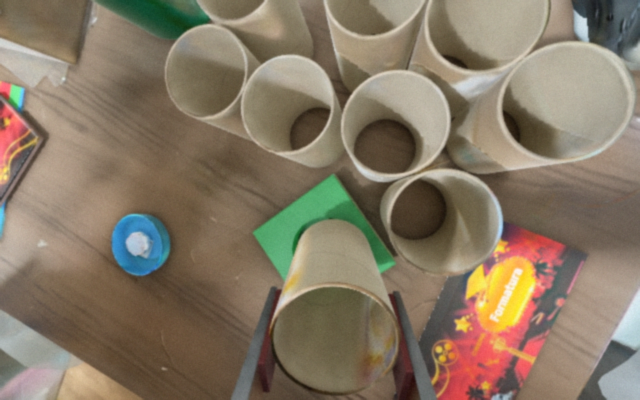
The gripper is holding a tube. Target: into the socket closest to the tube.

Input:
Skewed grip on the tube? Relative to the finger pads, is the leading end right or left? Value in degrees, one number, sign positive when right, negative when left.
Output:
-0.3
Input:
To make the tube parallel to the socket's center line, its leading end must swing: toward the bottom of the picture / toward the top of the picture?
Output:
Down
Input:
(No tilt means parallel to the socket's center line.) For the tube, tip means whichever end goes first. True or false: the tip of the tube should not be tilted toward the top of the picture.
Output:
True
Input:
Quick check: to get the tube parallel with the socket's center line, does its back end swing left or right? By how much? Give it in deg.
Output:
8.2° left
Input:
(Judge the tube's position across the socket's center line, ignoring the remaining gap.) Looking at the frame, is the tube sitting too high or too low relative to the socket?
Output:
Too high
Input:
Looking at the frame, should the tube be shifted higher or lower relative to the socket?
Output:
Lower
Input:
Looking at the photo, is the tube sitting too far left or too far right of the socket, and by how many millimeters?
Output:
Too far right, 10.9 mm
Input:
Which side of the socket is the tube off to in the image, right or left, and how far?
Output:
Right, 10.9 mm
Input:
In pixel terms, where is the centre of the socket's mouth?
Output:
(324,250)
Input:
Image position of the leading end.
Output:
(333,254)
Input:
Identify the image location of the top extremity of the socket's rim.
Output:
(324,217)
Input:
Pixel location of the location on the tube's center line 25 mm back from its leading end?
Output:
(333,269)
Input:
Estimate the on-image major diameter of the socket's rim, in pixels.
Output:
68
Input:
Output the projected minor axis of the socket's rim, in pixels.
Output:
65
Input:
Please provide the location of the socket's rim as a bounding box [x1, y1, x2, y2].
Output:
[292, 217, 358, 284]
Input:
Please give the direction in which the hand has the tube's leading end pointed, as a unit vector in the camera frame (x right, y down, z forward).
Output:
[0.05, -0.22, 0.98]
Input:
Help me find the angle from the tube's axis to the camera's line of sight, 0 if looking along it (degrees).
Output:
24.5
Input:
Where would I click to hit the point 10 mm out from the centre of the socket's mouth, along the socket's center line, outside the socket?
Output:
(322,253)
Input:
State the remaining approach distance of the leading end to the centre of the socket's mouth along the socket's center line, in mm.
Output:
Hard to tell at this size: about 15 to 40 mm. A closer look would help.
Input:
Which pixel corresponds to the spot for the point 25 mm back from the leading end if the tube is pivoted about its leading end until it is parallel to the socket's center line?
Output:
(328,263)
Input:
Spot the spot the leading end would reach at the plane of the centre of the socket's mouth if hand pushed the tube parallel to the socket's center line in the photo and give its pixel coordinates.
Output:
(336,248)
